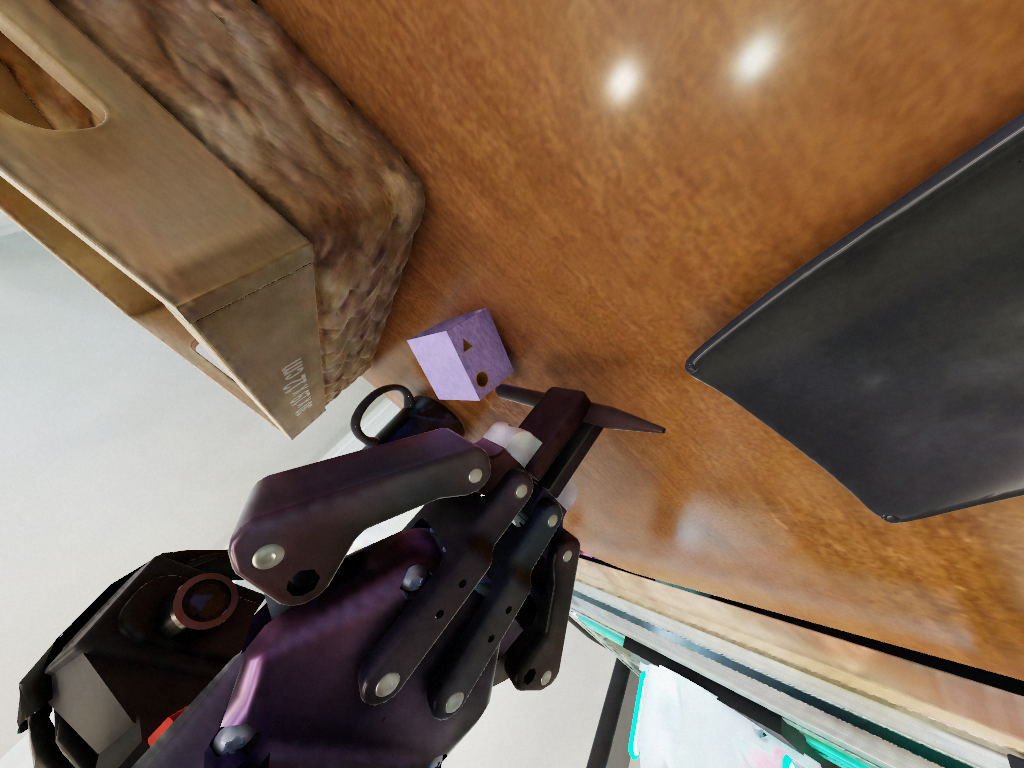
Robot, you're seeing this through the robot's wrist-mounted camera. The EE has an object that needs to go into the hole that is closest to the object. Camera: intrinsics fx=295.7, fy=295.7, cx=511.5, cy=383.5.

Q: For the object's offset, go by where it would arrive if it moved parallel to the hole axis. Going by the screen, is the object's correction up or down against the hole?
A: The correction is up on the screen.
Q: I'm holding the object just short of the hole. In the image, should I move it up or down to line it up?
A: up
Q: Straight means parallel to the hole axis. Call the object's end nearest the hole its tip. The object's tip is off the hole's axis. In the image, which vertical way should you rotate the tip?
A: Down
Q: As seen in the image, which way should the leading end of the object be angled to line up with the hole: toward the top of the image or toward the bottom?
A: bottom
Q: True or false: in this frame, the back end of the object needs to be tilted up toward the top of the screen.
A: True
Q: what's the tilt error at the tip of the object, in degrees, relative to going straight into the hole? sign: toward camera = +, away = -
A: -13°
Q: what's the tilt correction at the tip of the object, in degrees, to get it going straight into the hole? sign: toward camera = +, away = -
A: +13°
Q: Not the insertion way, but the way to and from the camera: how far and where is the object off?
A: 1.8 mm too close to the camera
